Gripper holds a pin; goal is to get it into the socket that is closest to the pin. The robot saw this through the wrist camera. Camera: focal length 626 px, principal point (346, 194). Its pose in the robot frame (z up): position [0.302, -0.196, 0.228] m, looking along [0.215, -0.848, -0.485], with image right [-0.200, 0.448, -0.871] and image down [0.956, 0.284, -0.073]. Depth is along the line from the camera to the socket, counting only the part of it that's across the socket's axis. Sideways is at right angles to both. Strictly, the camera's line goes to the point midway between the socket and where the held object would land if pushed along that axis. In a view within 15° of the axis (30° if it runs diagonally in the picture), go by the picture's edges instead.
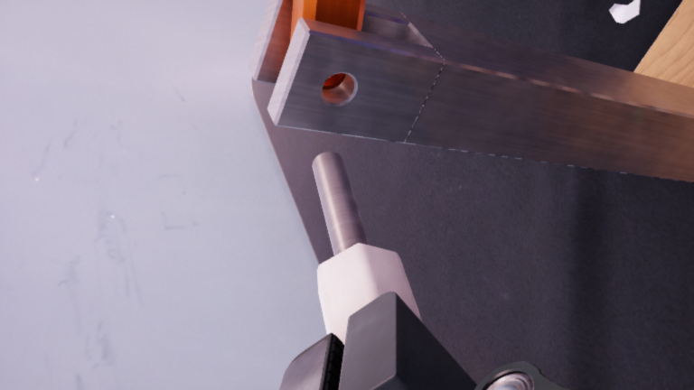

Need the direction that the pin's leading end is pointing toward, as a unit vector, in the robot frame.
[-0.43, -0.89, -0.14]
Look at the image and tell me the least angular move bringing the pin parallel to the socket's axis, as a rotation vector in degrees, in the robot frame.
[-7, 3, 2]
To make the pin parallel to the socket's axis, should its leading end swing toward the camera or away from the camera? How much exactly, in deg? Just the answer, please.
Toward, 4 deg
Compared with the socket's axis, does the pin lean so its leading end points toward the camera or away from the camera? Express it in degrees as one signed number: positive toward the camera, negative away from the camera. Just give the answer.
-4
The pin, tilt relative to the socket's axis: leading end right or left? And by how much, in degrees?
Right, 7 deg
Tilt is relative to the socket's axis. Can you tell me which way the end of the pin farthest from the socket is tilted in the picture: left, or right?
Left
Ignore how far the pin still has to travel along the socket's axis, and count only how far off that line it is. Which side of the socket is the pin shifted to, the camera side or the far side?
The far side, 8 mm.
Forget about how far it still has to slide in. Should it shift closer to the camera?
Yes
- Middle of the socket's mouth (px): (339, 89)
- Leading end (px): (327, 161)
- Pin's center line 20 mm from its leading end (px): (347, 235)
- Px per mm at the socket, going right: 5.3
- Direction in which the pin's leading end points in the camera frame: [-0.19, -0.66, 0.73]
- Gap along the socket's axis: 7 mm
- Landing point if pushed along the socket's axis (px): (316, 140)
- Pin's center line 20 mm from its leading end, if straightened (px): (364, 233)
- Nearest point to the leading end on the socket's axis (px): (351, 108)
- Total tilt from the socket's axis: 8 deg
